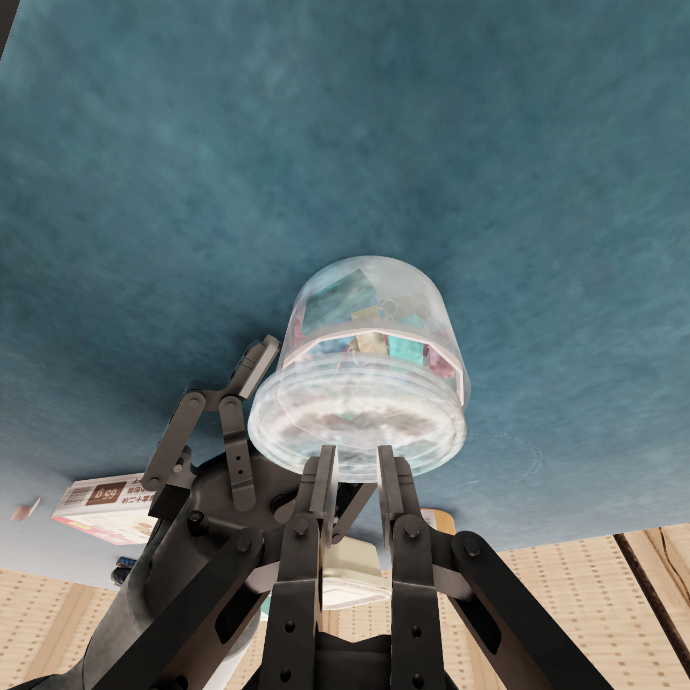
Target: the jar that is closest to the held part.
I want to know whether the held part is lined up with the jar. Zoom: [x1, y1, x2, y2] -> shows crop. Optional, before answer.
[140, 120, 550, 530]
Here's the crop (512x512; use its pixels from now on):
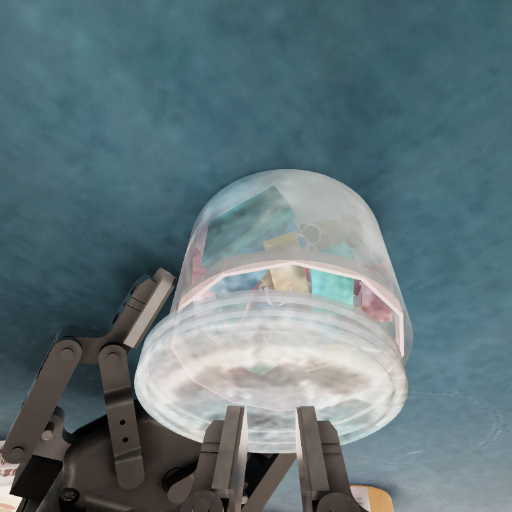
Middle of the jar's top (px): (288, 350)
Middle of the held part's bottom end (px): (269, 374)
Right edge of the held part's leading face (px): (398, 375)
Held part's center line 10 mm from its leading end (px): (269, 397)
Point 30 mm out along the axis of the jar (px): (289, 420)
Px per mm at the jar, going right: 2.5
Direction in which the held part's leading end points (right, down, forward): [0.03, -0.72, 0.69]
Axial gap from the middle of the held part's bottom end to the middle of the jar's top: 6.9 mm
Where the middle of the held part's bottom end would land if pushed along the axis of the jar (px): (269, 360)

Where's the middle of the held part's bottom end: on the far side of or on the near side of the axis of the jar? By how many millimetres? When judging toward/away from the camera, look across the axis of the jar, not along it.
Far side, 6.9 mm

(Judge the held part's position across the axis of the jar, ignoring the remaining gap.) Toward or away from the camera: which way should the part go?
Toward the camera

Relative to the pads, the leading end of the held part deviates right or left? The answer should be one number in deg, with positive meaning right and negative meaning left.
0

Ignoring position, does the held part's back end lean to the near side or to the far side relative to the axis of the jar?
Far side

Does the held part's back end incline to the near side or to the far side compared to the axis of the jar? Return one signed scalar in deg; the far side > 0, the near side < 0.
+4
